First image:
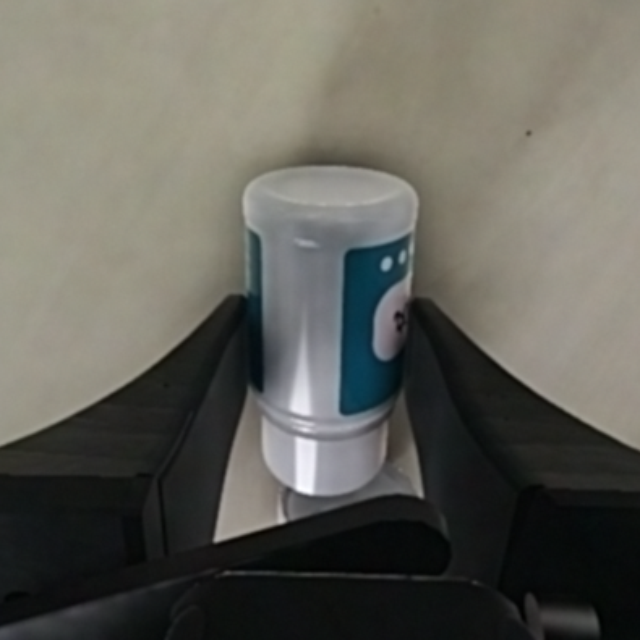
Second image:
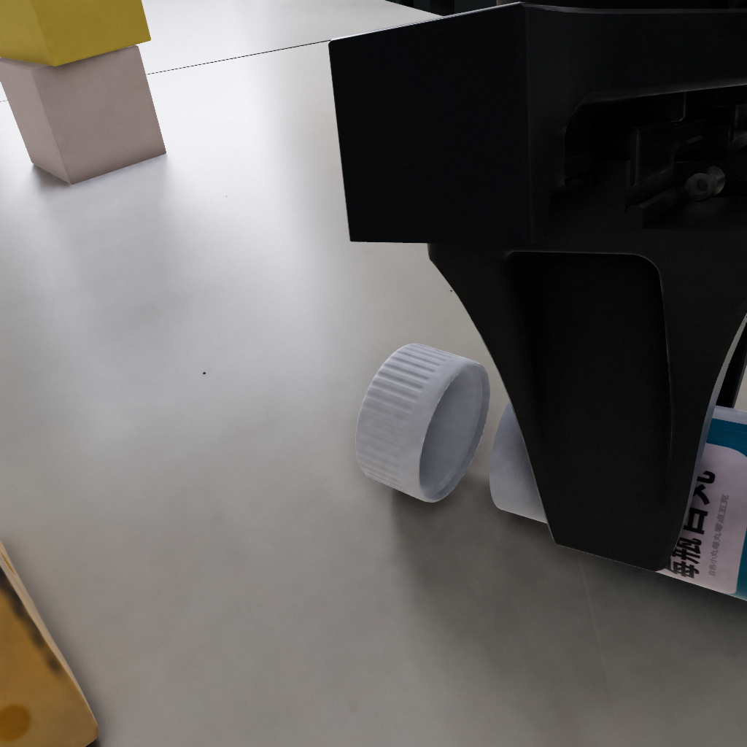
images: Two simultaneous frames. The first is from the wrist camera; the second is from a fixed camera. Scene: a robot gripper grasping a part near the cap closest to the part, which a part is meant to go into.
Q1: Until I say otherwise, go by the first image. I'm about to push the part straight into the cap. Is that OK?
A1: No. Tilt the part's back end 7° away from the camera, pivoting on its leading end. Shift the part 6.8 mm right and 1.4 mm towards the camera. Then slide it straight in.
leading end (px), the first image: (324, 442)
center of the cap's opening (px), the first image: (349, 495)
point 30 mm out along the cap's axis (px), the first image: (352, 386)
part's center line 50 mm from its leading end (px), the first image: (328, 262)
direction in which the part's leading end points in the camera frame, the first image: [-0.02, 0.96, 0.27]
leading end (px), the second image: (517, 446)
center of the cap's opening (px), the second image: (456, 433)
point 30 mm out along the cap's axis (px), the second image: (576, 478)
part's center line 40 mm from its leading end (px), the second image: (697, 491)
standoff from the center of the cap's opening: 13.3 mm
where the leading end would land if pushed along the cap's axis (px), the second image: (468, 428)
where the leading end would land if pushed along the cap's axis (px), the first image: (323, 489)
